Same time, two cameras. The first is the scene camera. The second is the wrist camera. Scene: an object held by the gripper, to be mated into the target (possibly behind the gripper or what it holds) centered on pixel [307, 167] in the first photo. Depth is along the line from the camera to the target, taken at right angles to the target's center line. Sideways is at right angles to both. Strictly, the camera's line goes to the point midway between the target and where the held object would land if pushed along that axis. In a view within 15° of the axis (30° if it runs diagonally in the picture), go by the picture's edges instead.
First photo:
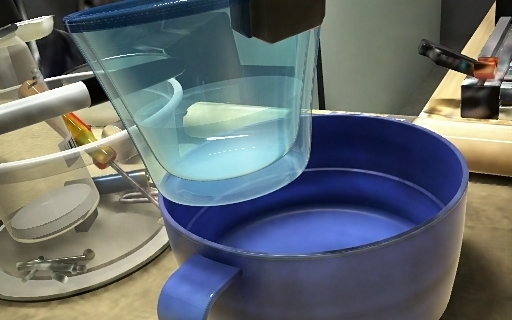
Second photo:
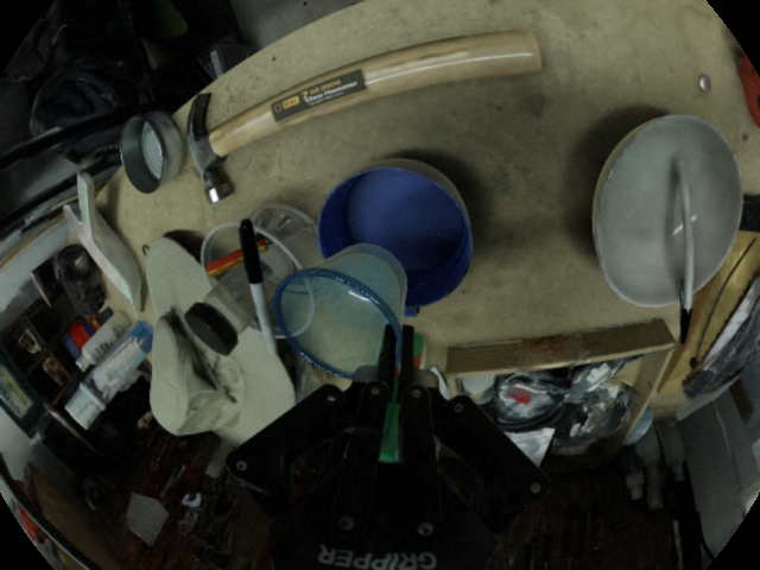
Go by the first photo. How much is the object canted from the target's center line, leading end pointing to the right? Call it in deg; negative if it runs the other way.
3

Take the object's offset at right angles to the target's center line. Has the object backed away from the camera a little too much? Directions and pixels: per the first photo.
No

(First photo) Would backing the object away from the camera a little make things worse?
No

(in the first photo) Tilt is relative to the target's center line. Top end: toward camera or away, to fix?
toward

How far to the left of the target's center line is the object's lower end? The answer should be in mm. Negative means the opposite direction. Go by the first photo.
25.6

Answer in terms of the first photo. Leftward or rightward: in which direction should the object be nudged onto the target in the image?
Rightward

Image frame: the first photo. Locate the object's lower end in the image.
x=234, y=174

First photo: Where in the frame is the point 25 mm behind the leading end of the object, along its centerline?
x=219, y=105

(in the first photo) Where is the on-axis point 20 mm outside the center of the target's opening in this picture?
x=302, y=114

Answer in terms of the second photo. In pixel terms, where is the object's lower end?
x=371, y=275

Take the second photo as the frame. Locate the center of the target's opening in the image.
x=391, y=246

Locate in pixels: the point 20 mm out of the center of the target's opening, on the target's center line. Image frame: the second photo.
x=384, y=261

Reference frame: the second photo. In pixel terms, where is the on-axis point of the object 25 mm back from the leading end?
x=357, y=296

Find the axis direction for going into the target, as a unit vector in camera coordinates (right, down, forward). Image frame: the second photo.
[0.25, -0.57, 0.78]

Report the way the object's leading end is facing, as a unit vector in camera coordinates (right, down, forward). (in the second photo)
[0.34, -0.55, 0.77]

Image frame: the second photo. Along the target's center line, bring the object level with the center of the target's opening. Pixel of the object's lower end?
x=373, y=272

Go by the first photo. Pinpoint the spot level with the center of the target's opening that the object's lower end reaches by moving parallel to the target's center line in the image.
x=235, y=184
